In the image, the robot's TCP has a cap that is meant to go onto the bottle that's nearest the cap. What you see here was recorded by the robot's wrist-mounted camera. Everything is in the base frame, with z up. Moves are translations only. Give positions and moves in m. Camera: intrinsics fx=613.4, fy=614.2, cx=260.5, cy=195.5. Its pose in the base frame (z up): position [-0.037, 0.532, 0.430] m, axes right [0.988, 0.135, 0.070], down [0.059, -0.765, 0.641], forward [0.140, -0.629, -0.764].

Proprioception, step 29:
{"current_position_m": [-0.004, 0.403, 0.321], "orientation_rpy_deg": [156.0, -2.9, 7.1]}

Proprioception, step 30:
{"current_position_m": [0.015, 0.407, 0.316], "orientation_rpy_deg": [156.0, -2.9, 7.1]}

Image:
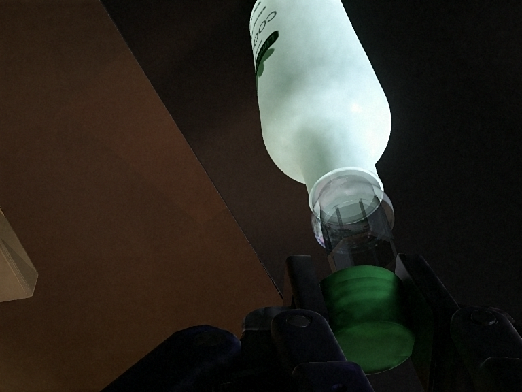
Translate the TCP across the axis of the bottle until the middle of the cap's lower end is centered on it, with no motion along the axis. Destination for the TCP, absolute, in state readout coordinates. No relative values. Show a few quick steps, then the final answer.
Now at [0.015, 0.407, 0.316]
Move by [0.005, -0.001, 0.000]
x: 0.015 + 0.005 = 0.020
y: 0.407 - 0.001 = 0.406
z: 0.316 + 0.000 = 0.316
=> [0.020, 0.406, 0.316]
